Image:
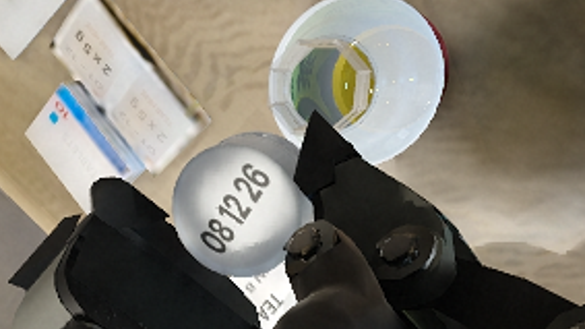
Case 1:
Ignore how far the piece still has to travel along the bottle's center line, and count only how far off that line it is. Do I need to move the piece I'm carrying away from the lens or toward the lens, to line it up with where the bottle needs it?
I need to move it toward the lens.

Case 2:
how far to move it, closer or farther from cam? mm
closer, 19 mm

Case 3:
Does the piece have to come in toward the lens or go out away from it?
in

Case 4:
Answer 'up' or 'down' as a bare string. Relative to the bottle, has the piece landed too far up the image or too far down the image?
down

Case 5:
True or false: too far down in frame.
True

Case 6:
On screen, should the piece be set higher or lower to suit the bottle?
higher

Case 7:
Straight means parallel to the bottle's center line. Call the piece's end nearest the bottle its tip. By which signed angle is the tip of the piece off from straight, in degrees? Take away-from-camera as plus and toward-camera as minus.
+3°
